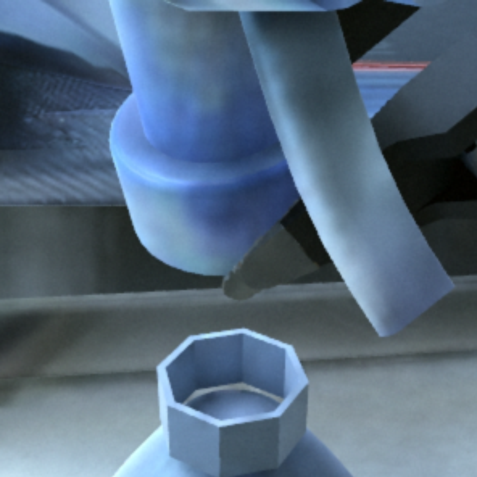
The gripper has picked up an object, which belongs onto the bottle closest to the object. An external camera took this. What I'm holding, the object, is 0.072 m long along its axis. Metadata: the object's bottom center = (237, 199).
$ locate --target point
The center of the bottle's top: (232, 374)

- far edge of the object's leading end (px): (234, 136)
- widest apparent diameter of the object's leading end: 212 px
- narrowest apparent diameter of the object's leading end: 137 px
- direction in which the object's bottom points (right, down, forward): [0.10, 0.69, 0.72]
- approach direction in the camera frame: [-0.03, 0.82, 0.57]
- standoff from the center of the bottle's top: 37 mm
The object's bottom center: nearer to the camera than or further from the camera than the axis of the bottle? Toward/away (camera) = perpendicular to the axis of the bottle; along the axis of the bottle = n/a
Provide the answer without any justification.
nearer
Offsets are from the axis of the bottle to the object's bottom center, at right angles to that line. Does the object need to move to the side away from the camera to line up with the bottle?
Yes
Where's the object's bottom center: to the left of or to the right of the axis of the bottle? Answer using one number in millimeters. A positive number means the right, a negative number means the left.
1
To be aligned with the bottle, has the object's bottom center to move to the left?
yes
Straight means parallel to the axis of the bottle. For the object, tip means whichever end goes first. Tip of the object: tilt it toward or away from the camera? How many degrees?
Toward, 11°
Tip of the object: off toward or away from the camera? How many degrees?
Away, 11°
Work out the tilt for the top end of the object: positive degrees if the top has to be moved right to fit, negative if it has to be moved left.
+8°
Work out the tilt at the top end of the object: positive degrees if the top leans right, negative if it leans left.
-8°
